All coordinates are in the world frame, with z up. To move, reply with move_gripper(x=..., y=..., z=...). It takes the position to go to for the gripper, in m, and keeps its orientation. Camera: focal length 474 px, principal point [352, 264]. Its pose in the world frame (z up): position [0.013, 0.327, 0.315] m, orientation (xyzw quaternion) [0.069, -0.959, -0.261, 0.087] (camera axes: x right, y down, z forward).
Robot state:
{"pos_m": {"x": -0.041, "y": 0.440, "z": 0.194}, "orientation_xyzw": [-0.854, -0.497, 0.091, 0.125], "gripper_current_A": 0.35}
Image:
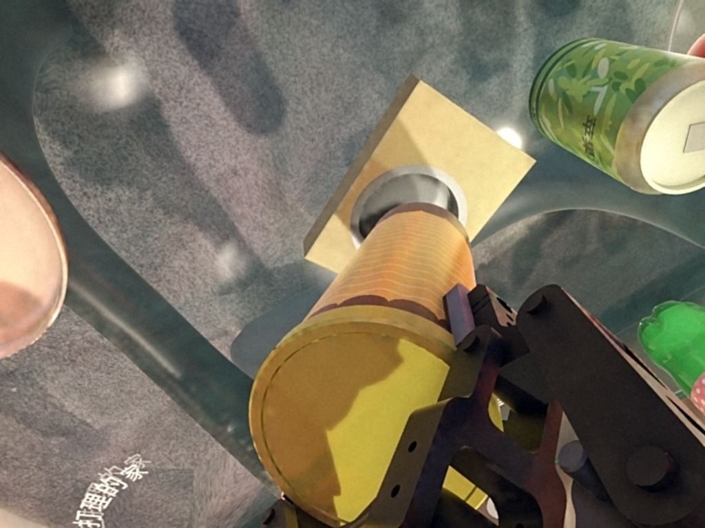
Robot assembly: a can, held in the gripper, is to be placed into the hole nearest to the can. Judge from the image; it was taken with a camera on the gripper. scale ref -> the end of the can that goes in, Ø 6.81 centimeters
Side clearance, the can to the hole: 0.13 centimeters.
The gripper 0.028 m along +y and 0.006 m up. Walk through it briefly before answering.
Now at {"x": -0.041, "y": 0.440, "z": 0.194}
Move by {"x": 0.000, "y": 0.028, "z": 0.006}
x: -0.041 + 0.000 = -0.041
y: 0.440 + 0.028 = 0.468
z: 0.194 + 0.006 = 0.200
=> move_gripper(x=-0.041, y=0.468, z=0.200)
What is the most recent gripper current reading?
0.35 A
